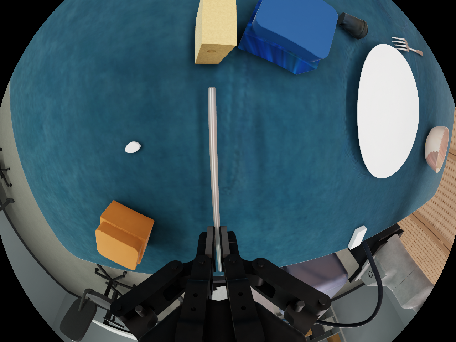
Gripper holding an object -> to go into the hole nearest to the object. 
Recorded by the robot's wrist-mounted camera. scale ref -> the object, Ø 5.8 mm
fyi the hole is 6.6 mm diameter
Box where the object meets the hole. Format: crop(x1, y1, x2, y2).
crop(160, 40, 270, 150)
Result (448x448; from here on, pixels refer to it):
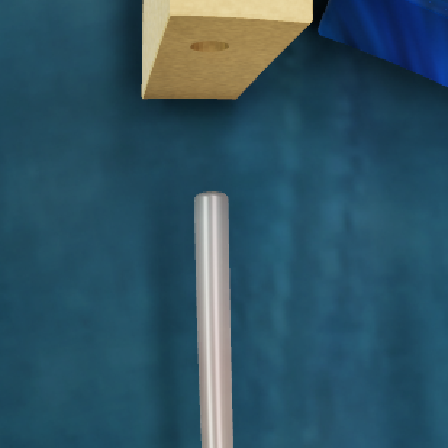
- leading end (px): (211, 194)
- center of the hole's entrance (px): (209, 46)
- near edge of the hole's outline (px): (209, 40)
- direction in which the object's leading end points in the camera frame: [-0.02, -0.95, -0.30]
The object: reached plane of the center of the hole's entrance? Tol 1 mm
no
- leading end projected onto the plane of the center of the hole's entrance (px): (210, 49)
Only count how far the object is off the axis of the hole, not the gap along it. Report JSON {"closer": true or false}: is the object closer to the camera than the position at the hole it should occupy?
{"closer": false}
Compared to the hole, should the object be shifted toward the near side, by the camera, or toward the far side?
Toward the near side, 1.7 mm.
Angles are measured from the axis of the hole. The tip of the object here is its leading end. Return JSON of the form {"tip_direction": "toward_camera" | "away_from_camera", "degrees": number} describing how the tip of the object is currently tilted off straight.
{"tip_direction": "away_from_camera", "degrees": 7}
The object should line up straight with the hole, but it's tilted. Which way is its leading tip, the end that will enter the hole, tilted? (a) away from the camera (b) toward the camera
a
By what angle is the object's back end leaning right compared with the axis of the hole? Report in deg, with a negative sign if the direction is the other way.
0
